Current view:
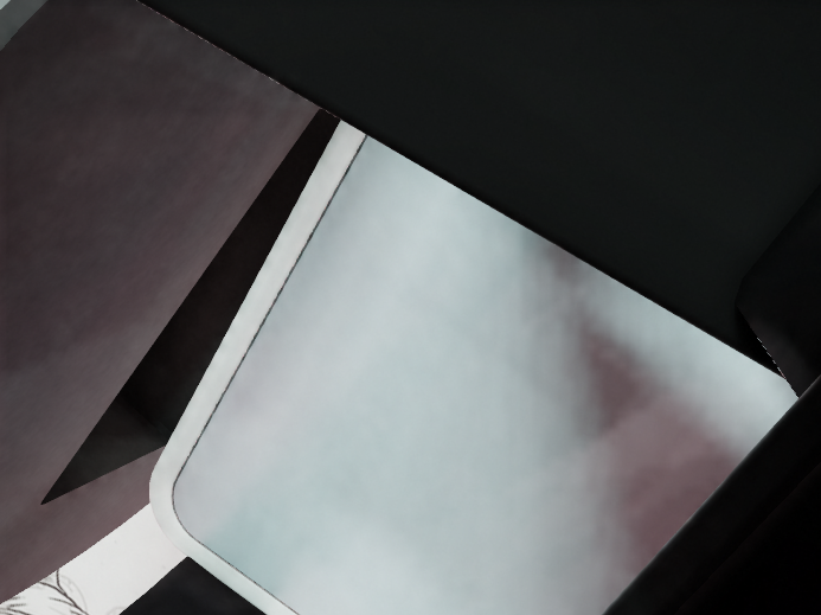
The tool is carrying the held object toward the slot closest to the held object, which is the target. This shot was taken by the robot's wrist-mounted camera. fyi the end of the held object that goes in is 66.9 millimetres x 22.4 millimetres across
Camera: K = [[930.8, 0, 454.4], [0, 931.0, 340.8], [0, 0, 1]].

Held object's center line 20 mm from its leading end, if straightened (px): (430, 380)
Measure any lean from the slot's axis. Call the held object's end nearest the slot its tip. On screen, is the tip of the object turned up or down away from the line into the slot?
down
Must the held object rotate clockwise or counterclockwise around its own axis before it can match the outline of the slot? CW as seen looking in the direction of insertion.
Clockwise
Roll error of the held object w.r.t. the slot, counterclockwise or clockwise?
Counterclockwise
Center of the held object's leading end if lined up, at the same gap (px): (297, 266)
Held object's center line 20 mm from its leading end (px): (442, 366)
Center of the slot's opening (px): (275, 247)
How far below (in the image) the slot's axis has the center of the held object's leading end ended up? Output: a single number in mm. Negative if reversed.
-0.2
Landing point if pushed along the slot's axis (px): (273, 243)
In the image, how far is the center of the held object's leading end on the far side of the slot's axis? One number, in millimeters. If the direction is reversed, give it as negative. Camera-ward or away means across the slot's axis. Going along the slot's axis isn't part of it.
-1.6
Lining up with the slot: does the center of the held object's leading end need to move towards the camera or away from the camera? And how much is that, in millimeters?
1.6 mm away
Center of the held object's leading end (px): (295, 262)
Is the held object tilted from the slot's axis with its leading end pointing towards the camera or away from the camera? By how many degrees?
1 degree towards
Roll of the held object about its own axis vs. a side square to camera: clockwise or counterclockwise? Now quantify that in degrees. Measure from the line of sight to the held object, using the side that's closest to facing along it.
25 degrees counterclockwise
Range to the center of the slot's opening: 10.8 cm
